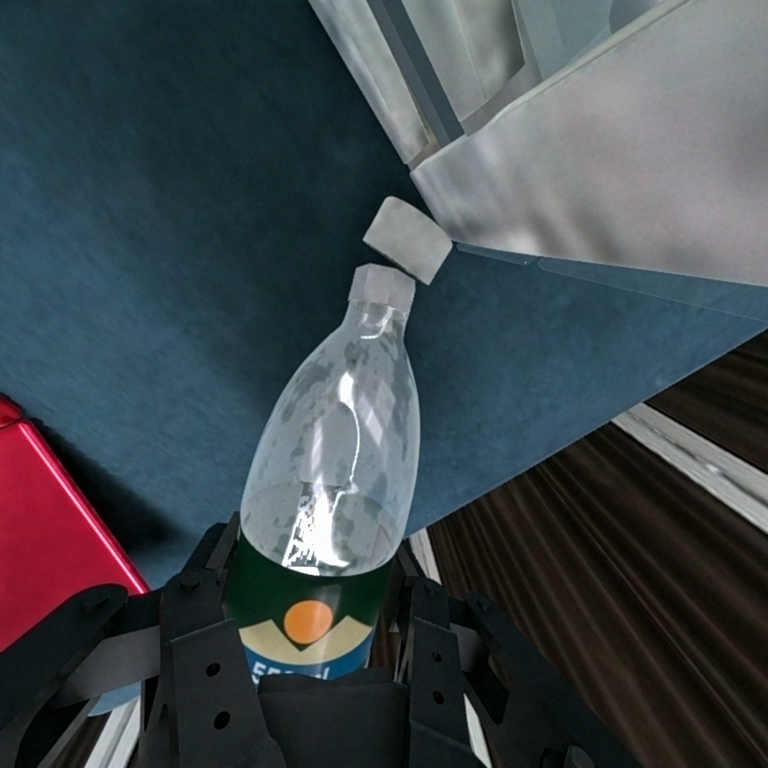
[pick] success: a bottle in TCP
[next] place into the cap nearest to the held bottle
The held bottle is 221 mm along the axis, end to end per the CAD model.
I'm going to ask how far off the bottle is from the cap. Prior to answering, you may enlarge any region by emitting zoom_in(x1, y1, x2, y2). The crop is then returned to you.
zoom_in(210, 170, 540, 500)
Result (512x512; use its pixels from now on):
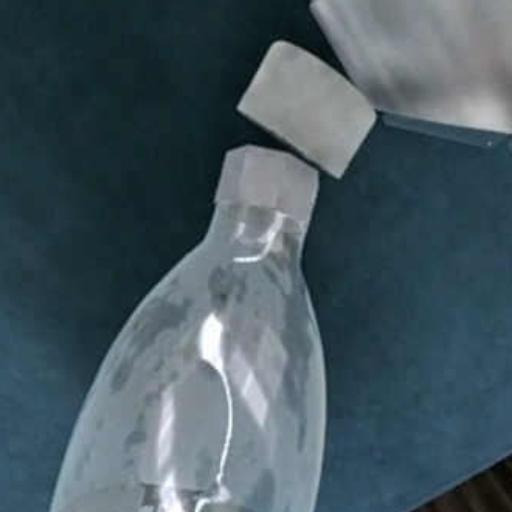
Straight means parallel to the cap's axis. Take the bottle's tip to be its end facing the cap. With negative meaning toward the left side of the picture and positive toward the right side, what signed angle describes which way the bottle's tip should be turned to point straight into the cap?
+16°
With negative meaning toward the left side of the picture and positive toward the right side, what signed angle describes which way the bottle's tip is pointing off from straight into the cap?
-16°
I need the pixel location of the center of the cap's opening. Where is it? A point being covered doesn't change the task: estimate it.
(289, 144)
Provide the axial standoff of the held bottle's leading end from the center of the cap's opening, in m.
0.0072 m
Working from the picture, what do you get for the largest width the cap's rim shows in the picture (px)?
107 px
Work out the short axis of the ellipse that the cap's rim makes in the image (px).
4 px
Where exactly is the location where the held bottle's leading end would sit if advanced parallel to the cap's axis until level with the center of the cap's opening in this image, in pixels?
(288, 144)
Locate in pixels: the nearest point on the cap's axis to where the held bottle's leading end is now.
(274, 169)
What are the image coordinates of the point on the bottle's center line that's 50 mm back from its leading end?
(228, 346)
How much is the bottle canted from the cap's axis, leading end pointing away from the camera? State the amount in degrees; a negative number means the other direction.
22
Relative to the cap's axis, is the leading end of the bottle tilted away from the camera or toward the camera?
Away
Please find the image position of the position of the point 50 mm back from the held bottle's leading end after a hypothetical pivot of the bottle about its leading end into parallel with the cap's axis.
(189, 314)
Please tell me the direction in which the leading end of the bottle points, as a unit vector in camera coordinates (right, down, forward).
[0.25, -0.97, -0.02]
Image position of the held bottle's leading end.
(274, 169)
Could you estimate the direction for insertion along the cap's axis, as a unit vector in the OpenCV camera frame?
[0.53, -0.77, -0.34]
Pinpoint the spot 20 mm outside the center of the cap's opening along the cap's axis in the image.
(250, 210)
